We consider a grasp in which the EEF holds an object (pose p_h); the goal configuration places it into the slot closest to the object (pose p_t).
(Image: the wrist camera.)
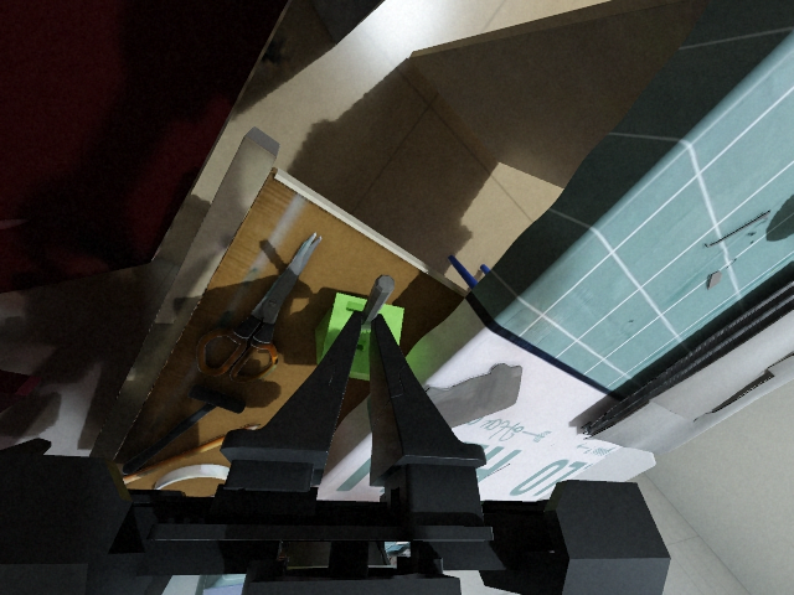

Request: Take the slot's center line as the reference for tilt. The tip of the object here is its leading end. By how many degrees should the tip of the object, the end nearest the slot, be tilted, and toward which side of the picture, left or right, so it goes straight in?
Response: 3° to the left

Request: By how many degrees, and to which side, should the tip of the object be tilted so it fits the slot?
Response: 3° to the left

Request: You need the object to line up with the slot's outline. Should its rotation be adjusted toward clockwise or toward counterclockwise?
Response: It should be adjusted toward clockwise.

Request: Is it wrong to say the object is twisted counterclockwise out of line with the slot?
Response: No

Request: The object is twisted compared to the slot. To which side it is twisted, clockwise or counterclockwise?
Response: Counterclockwise

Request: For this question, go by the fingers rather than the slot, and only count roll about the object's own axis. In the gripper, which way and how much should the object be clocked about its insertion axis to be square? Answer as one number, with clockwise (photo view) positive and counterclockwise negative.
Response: 6°

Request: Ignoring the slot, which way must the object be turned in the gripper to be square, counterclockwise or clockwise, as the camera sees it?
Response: It must be turned clockwise in the gripper.

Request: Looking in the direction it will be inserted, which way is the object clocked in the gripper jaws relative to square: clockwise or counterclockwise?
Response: Counterclockwise

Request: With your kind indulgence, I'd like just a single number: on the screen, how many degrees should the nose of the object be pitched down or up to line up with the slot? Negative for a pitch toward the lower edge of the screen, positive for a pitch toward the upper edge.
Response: -4°

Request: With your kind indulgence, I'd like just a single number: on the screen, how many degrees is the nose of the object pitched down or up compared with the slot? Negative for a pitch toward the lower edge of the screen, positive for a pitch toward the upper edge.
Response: +4°

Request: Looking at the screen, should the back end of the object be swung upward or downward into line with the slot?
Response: upward
